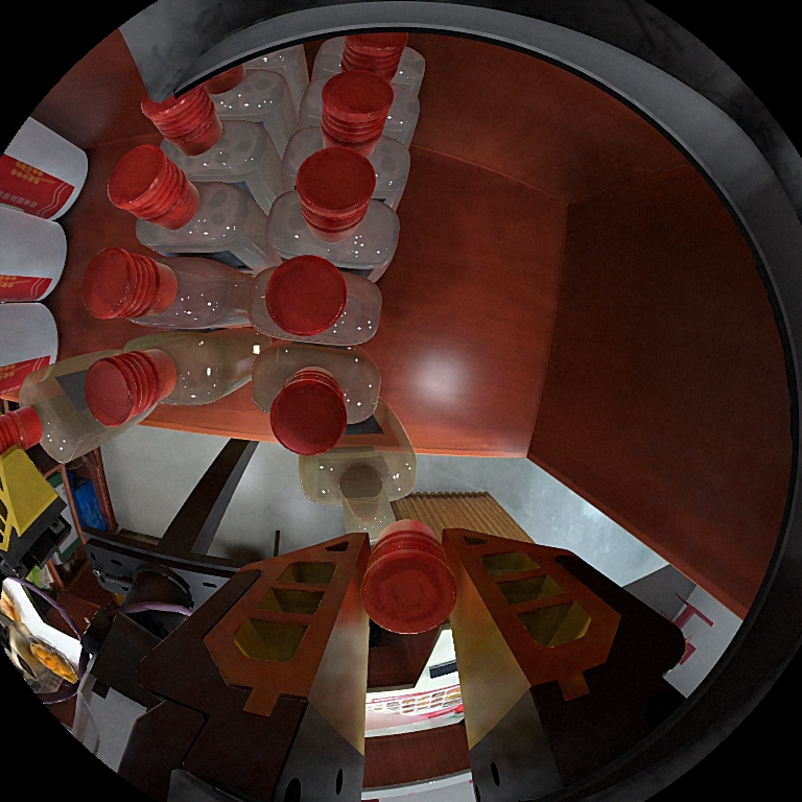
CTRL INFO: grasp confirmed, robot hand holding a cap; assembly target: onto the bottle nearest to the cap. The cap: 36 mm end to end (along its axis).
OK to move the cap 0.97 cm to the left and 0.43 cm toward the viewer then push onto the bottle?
Not yet. Tilt the cap's rear end 7 degrees to the right and 24 degrees away from the viewer, pivoting on its leading end. Then make that move, and push it straight on.
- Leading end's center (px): [407, 548]
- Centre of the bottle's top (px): [370, 525]
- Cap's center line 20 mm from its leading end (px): [408, 570]
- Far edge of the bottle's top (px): [377, 543]
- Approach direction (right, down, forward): [-0.22, -0.24, 0.95]
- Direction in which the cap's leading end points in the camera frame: [0.01, 0.12, 0.99]
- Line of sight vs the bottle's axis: 36 degrees
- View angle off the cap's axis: 19 degrees
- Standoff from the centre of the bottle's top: 1.28 cm
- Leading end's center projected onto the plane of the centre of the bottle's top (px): [399, 526]
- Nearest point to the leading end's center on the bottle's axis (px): [376, 547]
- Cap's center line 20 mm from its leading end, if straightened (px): [423, 589]
